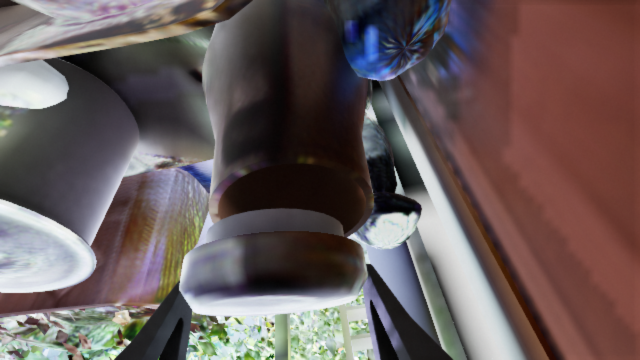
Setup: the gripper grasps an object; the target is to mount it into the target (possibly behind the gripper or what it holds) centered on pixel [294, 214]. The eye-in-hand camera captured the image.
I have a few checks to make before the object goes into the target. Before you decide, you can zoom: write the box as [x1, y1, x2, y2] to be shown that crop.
[130, 80, 410, 360]
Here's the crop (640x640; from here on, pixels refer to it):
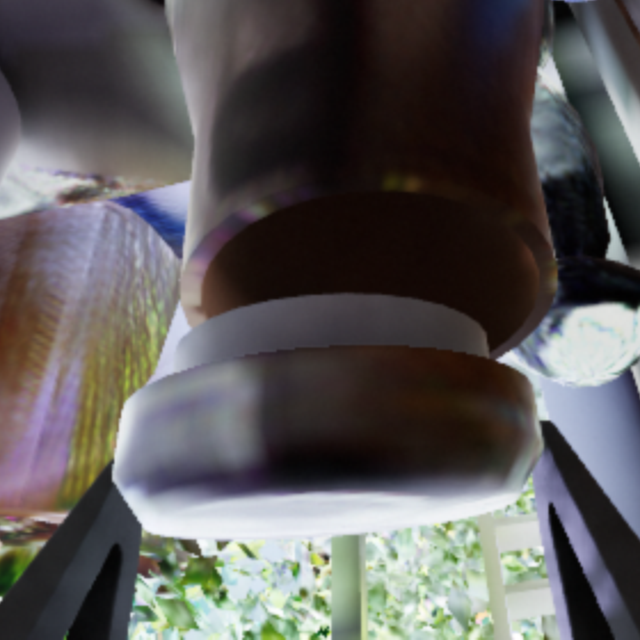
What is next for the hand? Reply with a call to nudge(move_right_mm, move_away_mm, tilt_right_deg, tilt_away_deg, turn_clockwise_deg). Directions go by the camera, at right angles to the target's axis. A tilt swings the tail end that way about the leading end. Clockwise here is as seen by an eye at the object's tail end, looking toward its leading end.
nudge(8.6, -8.4, 0, -11, 0)
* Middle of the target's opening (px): (375, 307)
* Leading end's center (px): (336, 357)
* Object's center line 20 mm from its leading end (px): (338, 452)
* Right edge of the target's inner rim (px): (537, 300)
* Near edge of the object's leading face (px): (330, 293)
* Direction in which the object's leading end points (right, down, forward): [-0.09, -0.86, 0.50]
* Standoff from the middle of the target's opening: 7.0 mm
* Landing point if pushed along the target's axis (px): (336, 329)
